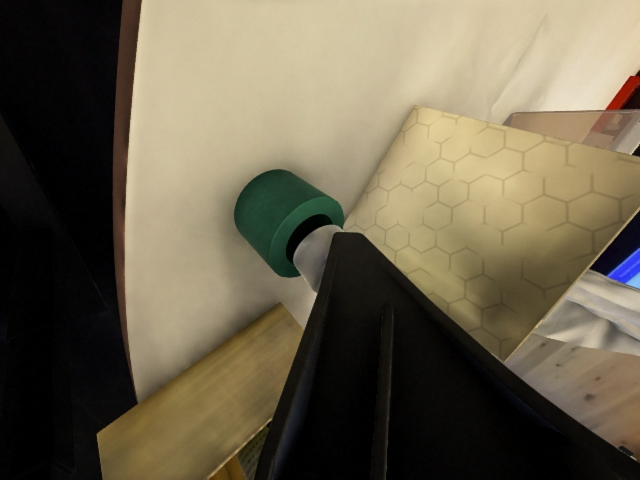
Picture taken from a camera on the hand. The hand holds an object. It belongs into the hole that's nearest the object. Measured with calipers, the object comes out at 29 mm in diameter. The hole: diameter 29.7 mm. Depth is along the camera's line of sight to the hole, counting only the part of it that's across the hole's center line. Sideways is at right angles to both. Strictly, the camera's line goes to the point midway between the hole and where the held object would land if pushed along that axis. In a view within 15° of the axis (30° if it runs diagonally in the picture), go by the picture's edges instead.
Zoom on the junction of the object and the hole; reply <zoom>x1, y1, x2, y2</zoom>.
<zoom>280, 200, 380, 300</zoom>
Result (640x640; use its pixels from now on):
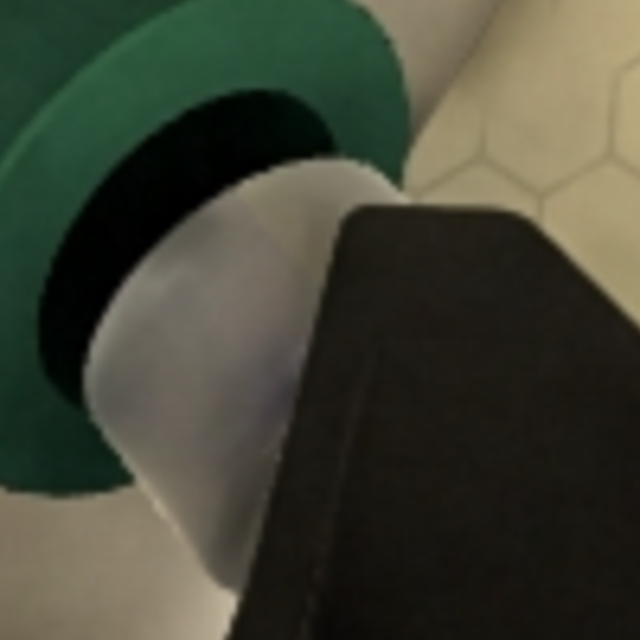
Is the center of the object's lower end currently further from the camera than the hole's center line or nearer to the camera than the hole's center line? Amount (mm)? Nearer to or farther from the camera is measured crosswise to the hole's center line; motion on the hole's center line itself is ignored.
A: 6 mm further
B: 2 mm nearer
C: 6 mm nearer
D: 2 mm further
D
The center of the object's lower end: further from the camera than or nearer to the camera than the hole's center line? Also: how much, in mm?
Further, 2 mm
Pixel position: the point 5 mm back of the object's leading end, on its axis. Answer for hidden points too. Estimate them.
[282, 348]
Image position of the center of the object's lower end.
[245, 305]
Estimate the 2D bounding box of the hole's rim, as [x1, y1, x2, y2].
[37, 89, 338, 416]
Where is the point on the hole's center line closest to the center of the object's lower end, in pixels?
[236, 293]
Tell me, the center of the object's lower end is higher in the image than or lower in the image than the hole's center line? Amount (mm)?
0 mm
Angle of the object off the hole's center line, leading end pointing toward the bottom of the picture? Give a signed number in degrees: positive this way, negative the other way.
-8
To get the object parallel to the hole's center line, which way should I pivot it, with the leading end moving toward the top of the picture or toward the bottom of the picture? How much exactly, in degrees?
Down, 8°
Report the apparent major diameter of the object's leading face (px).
376 px
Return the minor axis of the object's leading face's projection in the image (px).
197 px
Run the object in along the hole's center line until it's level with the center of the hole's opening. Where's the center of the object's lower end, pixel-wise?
[206, 272]
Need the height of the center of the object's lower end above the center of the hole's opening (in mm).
5 mm
